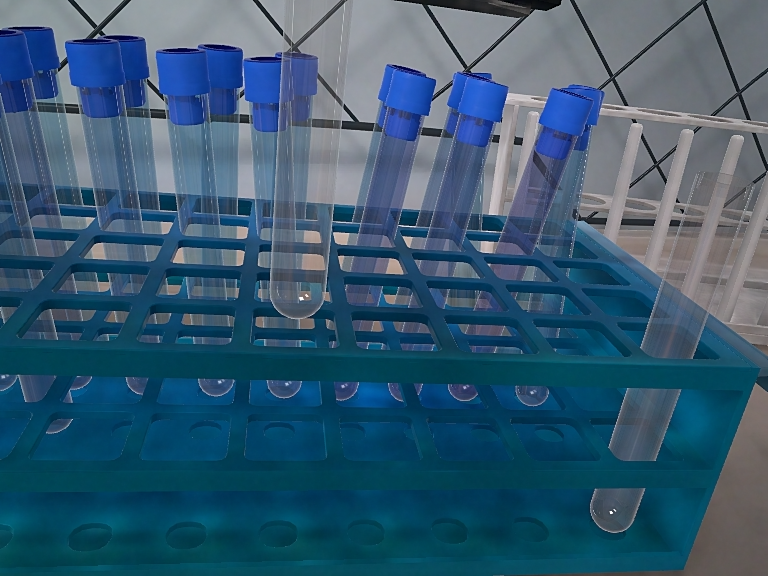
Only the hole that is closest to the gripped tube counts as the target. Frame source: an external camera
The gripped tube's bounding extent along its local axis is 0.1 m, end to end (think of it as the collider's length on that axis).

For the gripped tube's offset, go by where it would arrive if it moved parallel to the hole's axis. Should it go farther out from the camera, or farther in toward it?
Farther out from the camera, 2.9 mm.

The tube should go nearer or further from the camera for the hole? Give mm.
Further, 2.9 mm.

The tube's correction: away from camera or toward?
Away from the camera.

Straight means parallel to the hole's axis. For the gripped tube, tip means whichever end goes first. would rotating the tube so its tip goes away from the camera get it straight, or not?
no
